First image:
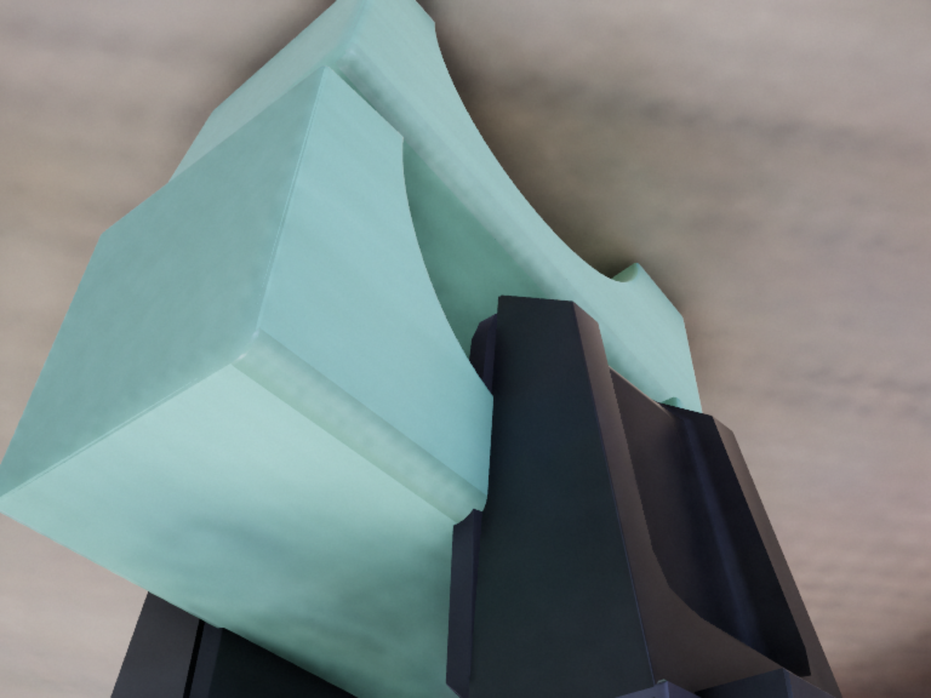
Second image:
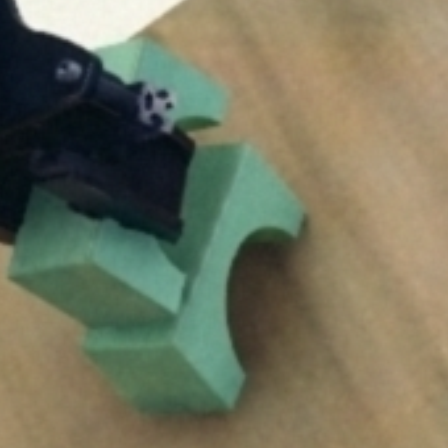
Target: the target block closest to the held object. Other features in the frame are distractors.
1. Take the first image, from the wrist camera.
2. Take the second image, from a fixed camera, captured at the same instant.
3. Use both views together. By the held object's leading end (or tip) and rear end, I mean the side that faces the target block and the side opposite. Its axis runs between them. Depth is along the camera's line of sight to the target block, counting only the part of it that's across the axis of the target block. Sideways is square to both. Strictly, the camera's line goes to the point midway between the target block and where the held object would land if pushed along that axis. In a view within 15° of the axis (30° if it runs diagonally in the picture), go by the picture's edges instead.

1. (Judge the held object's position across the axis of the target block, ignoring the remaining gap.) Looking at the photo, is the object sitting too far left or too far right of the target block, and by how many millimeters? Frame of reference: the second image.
Too far right, 5.0 mm
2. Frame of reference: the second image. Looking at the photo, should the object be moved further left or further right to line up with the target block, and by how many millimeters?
Further left, 5.0 mm
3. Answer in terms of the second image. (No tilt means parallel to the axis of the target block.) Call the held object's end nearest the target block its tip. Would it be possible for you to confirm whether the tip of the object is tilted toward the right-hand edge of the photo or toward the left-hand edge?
It is tilted toward the right-hand edge.
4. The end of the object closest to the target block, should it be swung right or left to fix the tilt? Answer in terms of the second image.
It should be swung left.
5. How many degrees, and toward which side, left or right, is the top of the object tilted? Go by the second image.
14 degrees, left
